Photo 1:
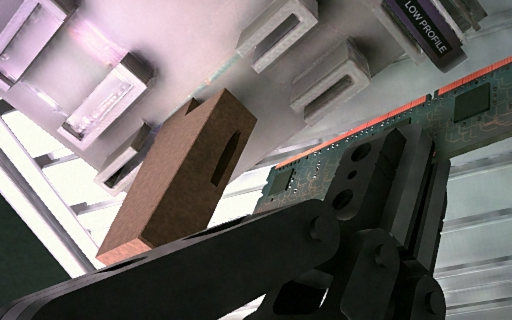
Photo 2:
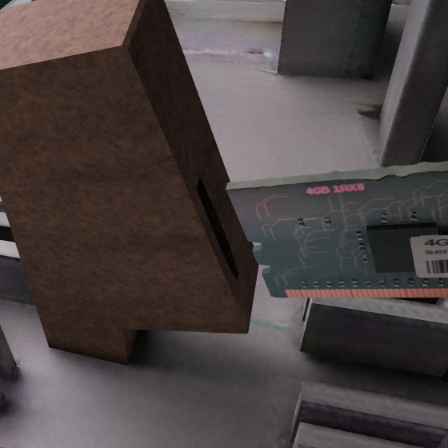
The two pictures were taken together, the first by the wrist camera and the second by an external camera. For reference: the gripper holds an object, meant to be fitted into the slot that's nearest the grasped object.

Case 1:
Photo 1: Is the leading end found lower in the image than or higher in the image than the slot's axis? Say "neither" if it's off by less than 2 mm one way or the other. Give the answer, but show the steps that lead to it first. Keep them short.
Leading end at (260, 196), slot at (226, 155)
Gap along the axis ≈ 11.8 mm
Pushed straight in, it lands at (241, 204)
Its miss has a component of 50.4 px down in the image
Scale that way ≈ 2.45 px/mm
Offset = 50.4 / 2.45 = 20.6 mm
So: lower

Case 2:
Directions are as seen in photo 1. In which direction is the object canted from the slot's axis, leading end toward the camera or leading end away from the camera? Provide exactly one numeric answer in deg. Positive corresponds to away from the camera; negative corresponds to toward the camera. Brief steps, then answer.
Leading end at (260, 196)
50 mm back along its center line: (365, 152)
If it were straight, that would be at (366, 150)
The difference has a component of 2.1 px toward the camera
At about 1.6 px/mm, that's 2.1 / 1.6 = 1.3 mm
Its rear end leans asin(1.3 / 50) = 1° that way, so its leading end points away from the camera
So: 1

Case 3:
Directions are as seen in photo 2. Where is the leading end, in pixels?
(250, 244)

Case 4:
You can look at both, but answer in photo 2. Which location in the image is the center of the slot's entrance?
(219, 232)

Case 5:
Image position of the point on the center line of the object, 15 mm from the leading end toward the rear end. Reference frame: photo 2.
(343, 240)

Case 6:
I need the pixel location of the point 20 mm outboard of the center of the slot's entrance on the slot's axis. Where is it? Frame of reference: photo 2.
(320, 228)

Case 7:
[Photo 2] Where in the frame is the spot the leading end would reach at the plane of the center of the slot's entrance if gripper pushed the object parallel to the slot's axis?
(185, 246)

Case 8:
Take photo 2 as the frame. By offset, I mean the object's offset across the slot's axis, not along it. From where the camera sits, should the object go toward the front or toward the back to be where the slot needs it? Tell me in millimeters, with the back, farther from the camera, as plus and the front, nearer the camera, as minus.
+21.0 mm

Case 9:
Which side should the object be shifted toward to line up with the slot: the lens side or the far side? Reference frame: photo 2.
the far side
